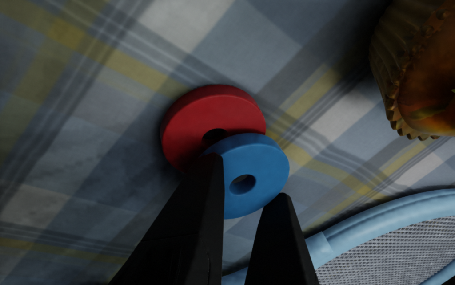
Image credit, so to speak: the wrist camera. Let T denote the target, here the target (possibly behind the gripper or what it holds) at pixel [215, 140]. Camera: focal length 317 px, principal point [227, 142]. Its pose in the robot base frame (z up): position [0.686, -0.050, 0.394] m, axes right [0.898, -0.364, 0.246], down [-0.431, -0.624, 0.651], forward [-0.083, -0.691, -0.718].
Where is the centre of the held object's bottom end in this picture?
[236, 172]

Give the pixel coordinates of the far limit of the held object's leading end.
[246, 201]

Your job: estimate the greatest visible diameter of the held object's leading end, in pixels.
100 px

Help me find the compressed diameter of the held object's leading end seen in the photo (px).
66 px

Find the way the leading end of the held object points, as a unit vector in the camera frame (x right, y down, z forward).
[-0.32, -0.61, 0.73]

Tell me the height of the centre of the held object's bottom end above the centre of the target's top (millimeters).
5.0 mm

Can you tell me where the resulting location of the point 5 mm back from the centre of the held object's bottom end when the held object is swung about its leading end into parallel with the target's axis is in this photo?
[239, 181]

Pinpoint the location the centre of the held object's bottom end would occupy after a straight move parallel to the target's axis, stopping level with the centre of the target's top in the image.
[233, 164]

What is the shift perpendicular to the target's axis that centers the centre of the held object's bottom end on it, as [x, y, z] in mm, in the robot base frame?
[-1.1, 18.2, 0.0]

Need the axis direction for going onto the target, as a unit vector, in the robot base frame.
[0.00, 0.00, -1.00]

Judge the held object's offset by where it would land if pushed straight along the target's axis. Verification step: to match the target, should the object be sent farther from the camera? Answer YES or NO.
NO

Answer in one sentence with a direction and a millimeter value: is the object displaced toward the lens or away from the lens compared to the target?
It is displaced 17.9 mm away from the lens.

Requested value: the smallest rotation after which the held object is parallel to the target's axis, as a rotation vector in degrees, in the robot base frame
[1, -5, 0]

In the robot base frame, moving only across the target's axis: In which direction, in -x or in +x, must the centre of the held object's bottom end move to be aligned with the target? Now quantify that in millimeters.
-x, 1.1 mm

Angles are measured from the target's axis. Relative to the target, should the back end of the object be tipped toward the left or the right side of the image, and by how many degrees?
Toward the left side, 5 degrees

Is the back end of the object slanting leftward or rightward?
It slants rightward.

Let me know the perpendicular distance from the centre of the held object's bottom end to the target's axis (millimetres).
18.3 mm
